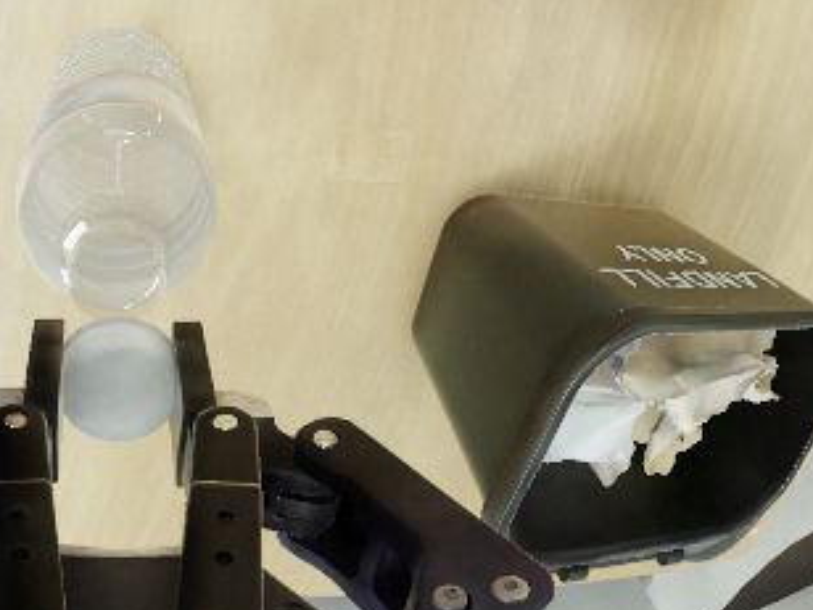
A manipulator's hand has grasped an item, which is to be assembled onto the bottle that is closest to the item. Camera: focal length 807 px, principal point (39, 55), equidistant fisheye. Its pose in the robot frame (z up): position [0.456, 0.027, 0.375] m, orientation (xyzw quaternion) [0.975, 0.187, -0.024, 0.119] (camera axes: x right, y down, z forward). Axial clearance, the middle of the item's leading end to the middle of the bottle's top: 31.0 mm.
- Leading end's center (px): (118, 369)
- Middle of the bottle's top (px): (116, 269)
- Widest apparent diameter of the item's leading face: 124 px
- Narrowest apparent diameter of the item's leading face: 103 px
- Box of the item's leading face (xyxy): [56, 316, 179, 418]
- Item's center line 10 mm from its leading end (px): (118, 392)
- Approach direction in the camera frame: [0.09, -0.22, 0.97]
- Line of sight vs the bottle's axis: 28 degrees
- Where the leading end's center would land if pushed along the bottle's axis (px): (118, 304)
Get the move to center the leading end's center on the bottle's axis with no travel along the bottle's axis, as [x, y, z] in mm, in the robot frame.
[-4.9, 9.8, 0.0]
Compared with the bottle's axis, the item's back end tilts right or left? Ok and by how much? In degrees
1 degree right
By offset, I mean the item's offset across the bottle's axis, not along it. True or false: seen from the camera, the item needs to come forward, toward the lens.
True
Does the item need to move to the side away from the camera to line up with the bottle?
No
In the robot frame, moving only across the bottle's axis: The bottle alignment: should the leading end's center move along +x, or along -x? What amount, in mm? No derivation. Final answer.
5 mm -x
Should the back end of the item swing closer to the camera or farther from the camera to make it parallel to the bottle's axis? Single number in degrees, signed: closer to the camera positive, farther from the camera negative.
-4
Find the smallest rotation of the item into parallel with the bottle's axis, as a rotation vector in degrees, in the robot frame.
[4, 1, 0]
